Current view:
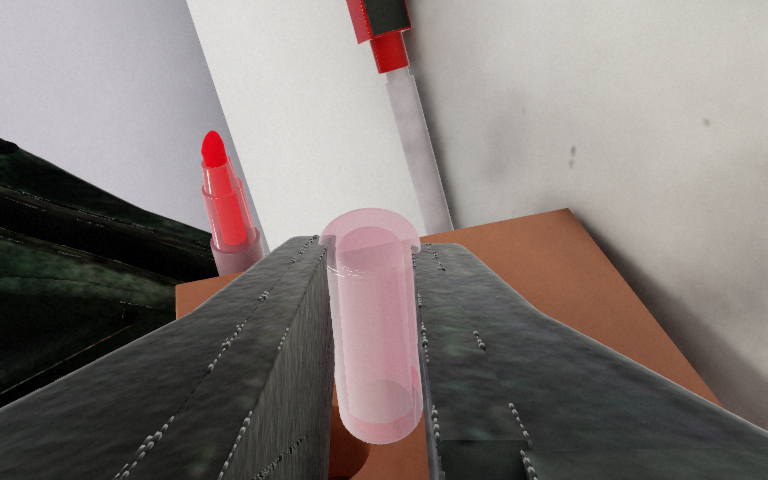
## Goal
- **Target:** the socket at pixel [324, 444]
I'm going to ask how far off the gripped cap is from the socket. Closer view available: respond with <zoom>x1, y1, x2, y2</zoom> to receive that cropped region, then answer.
<zoom>130, 10, 600, 480</zoom>
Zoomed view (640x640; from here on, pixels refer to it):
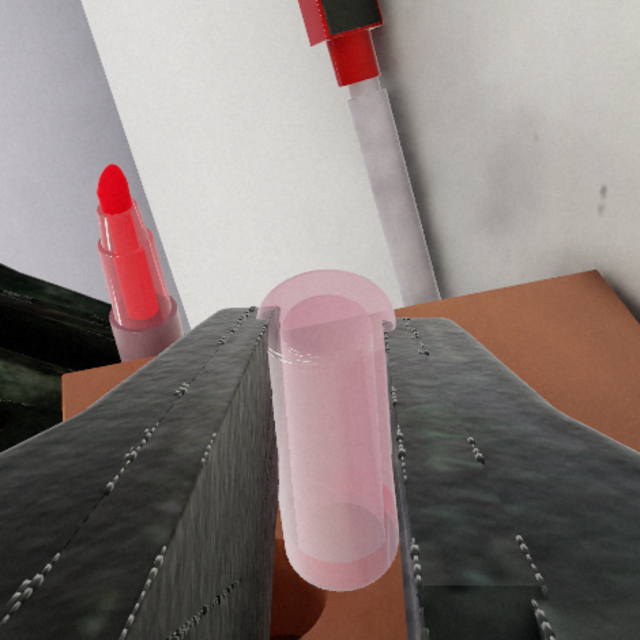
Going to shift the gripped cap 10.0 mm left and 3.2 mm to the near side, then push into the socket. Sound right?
No. Tilt the gripped cap's back end 4° to the far side, pivoting on its leading end. Then make that move, and slide it straight in.
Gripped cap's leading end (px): [341, 539]
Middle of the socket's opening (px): [264, 591]
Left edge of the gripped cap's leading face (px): [285, 548]
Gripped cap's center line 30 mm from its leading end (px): [329, 375]
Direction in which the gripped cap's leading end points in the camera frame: [0.04, 0.71, 0.70]
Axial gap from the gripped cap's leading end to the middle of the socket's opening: 3.6 mm
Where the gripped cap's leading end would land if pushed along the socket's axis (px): [343, 557]
